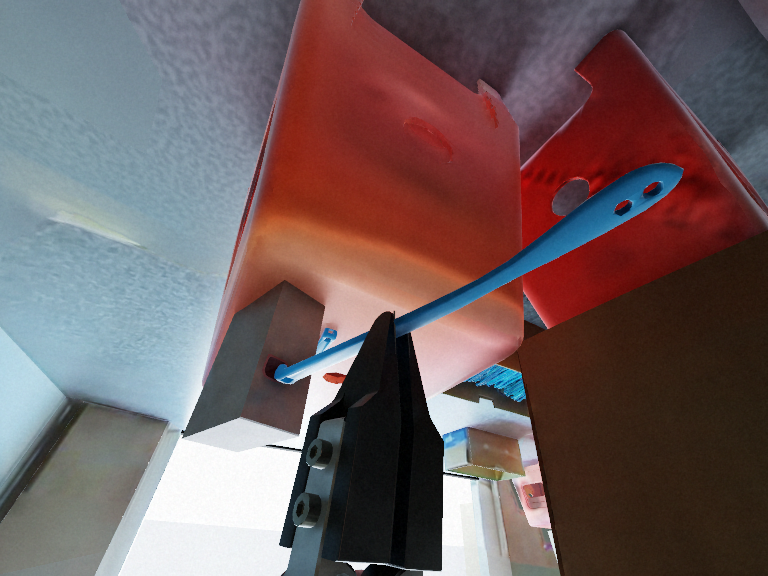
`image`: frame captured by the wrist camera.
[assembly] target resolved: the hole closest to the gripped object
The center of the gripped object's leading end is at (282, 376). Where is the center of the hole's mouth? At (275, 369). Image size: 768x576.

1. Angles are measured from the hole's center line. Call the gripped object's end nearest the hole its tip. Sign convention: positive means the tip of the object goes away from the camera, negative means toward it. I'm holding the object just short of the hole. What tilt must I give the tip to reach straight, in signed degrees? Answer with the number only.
-2
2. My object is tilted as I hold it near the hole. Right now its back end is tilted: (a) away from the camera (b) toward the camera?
b
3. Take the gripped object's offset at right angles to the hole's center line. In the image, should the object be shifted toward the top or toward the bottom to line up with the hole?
Toward the top
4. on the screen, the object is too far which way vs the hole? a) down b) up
a
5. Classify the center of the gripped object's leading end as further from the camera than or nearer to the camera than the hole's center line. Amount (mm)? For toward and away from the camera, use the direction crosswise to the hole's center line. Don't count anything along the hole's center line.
0.7 mm further
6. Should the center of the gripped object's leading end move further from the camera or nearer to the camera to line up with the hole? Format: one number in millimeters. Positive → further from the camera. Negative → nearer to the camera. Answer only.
-0.7
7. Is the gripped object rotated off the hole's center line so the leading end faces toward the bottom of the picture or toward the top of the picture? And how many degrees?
3° down
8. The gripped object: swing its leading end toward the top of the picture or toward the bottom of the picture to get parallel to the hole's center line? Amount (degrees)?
3° up
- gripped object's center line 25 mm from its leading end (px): (316, 358)
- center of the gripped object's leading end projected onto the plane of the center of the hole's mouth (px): (280, 377)
